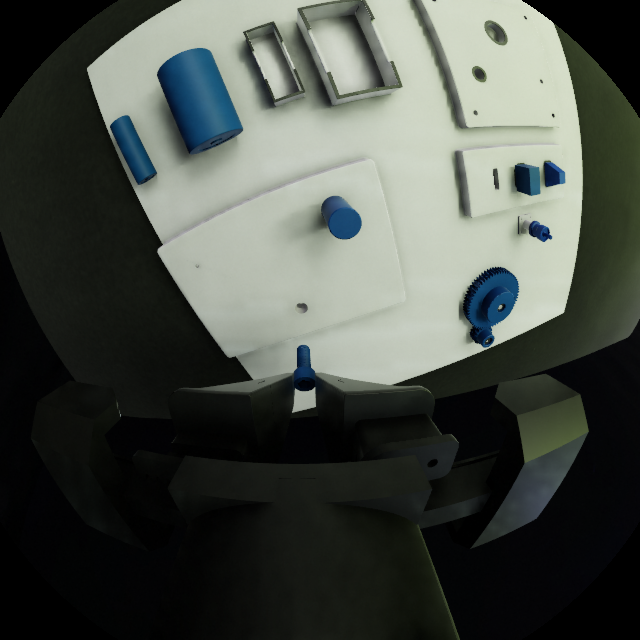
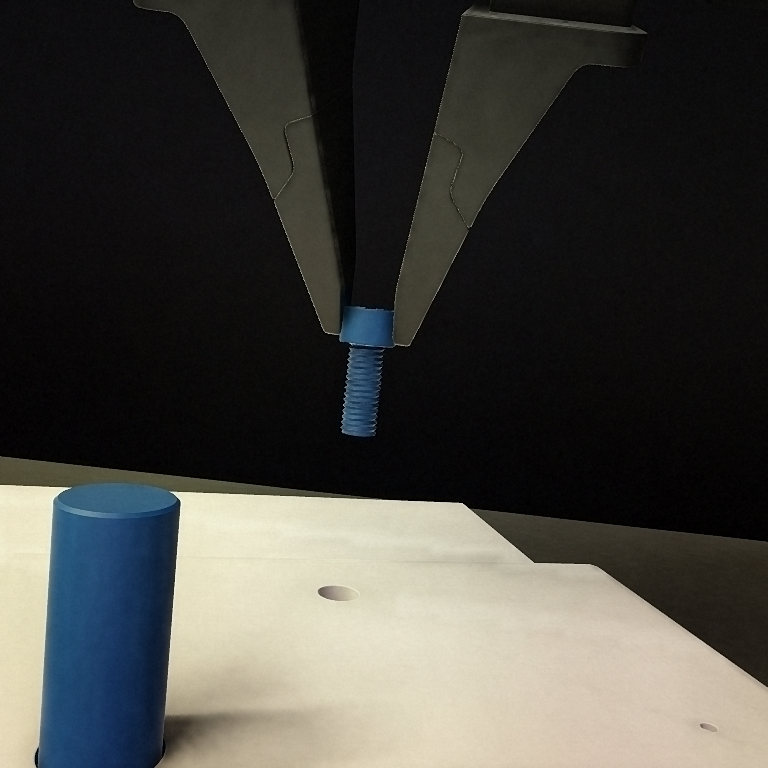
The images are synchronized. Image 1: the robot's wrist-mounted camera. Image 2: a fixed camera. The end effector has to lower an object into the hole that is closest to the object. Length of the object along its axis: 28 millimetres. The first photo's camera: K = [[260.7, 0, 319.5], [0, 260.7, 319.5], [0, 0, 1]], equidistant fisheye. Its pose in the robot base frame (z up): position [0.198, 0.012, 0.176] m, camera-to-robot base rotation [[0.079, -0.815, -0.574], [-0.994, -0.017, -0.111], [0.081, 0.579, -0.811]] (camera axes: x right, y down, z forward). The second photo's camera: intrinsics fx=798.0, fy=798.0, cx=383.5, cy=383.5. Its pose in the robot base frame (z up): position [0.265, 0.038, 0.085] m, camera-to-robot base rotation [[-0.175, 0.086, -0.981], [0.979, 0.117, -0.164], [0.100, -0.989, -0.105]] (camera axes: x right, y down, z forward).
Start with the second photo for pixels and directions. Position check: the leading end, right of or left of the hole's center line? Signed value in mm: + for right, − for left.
0.8
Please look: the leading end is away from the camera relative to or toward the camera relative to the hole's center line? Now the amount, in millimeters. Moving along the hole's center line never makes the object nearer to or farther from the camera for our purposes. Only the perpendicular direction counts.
Away, 7.9 mm
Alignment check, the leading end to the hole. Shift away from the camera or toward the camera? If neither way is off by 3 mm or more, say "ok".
Toward
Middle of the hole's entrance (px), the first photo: (301, 308)
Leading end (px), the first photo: (303, 349)
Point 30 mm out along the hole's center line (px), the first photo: (302, 334)
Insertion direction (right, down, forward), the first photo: [-0.08, -0.58, 0.81]
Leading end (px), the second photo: (357, 433)
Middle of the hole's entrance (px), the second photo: (338, 592)
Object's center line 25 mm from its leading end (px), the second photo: (369, 323)
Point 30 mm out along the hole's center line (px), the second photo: (351, 460)
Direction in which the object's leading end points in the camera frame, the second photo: [-0.11, 0.99, 0.10]
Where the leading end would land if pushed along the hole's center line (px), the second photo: (343, 580)
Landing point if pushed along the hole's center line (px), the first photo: (301, 317)
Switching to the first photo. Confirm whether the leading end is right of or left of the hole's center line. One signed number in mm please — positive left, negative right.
-0.1
